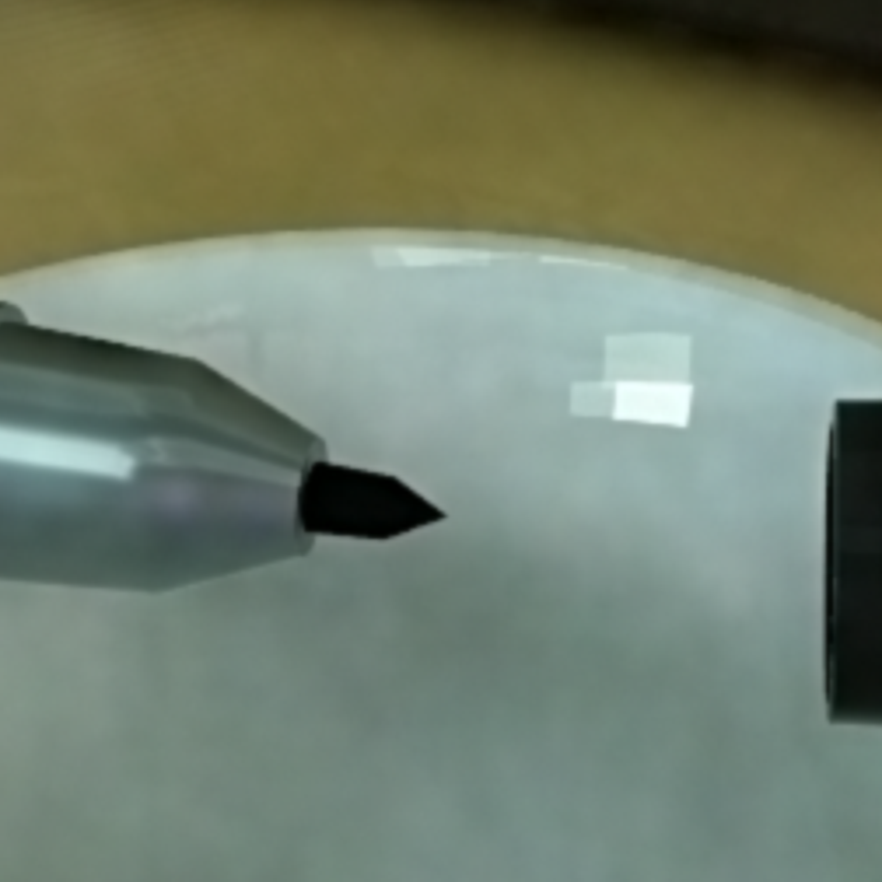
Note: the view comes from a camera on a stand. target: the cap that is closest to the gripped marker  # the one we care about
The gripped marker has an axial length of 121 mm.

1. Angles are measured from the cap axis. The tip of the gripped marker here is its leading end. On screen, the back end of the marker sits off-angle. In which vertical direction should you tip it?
Down
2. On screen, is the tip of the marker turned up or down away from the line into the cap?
down
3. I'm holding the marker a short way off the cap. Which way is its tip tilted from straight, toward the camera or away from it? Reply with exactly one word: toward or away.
toward
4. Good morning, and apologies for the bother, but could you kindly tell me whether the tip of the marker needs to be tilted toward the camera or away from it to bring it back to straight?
Away
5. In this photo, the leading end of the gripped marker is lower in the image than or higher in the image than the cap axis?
higher
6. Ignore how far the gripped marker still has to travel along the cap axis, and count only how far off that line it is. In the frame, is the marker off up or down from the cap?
up
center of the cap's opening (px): (831, 564)
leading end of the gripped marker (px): (448, 516)
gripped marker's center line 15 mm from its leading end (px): (159, 474)
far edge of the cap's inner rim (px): (828, 563)
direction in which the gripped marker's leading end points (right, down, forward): [0.95, 0.17, -0.27]
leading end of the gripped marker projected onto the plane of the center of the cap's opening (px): (832, 516)
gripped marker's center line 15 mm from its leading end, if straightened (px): (149, 517)
